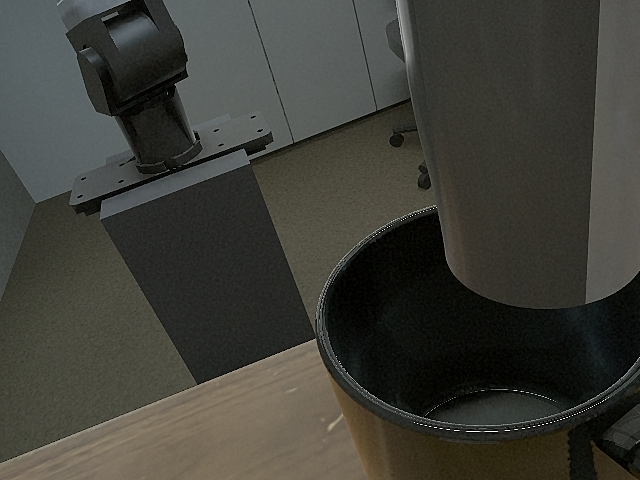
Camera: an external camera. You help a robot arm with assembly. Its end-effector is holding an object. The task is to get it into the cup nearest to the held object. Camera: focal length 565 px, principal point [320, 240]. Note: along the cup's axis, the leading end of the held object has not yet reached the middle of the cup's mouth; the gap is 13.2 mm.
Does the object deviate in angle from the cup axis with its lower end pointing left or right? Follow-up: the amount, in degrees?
1.5 degrees left
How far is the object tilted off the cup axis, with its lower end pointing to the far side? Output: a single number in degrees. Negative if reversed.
-1.1
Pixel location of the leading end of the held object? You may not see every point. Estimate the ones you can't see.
[539, 248]
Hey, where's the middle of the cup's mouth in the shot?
[475, 289]
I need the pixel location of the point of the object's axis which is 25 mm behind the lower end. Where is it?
[538, 160]
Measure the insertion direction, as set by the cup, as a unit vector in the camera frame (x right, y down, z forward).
[0.26, 0.78, 0.56]
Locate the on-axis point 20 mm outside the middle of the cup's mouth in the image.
[467, 231]
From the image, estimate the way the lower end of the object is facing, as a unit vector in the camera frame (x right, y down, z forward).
[0.23, 0.80, 0.56]
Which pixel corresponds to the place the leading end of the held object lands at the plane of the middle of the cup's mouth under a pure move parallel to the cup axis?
[541, 287]
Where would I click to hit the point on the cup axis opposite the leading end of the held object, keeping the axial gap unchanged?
[470, 252]
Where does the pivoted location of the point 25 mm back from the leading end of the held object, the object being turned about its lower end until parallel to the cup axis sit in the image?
[535, 161]
